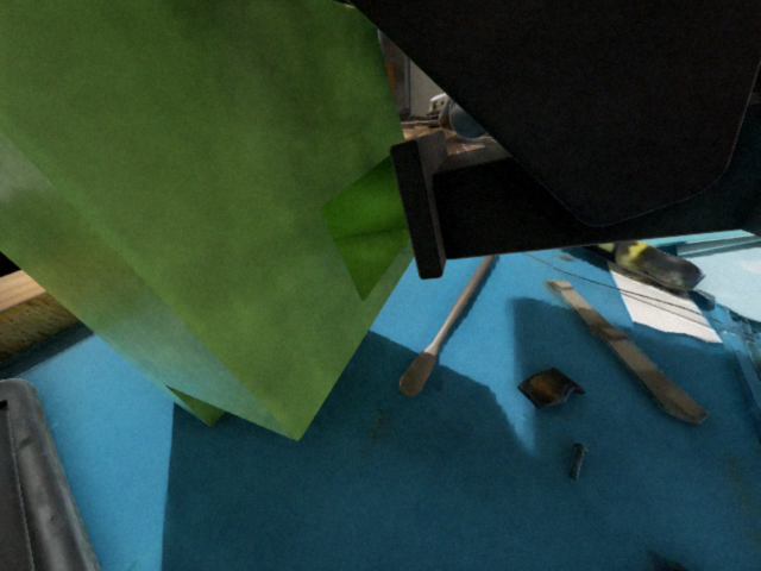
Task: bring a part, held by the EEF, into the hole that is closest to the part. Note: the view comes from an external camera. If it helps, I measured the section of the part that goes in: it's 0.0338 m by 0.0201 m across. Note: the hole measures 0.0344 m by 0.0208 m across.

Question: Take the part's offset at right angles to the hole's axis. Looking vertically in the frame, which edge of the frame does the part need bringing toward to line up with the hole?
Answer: The bottom edge
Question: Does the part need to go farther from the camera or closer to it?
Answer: Farther from the camera, by 2.4 mm.
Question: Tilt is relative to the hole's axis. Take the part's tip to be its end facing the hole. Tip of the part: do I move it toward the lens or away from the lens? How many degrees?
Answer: Away from the lens, 8°
